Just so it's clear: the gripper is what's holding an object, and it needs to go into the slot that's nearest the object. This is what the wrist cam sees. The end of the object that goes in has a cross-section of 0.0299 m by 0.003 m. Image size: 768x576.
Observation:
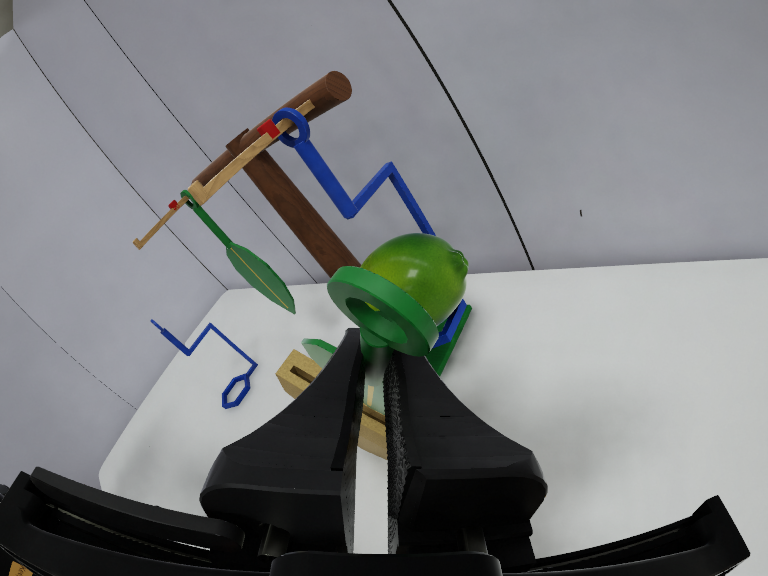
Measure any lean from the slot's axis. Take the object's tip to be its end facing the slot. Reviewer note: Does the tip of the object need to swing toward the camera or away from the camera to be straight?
The tip needs to swing 12.2° toward the camera.

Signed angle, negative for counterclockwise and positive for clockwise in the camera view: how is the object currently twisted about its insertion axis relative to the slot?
3.8°

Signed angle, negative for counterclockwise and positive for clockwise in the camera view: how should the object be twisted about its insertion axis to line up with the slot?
-3.8°

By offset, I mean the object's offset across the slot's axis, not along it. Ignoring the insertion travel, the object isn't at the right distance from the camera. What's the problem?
It's too far from the camera.

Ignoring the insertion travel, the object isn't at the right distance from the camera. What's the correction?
Bring it closer to the camera.
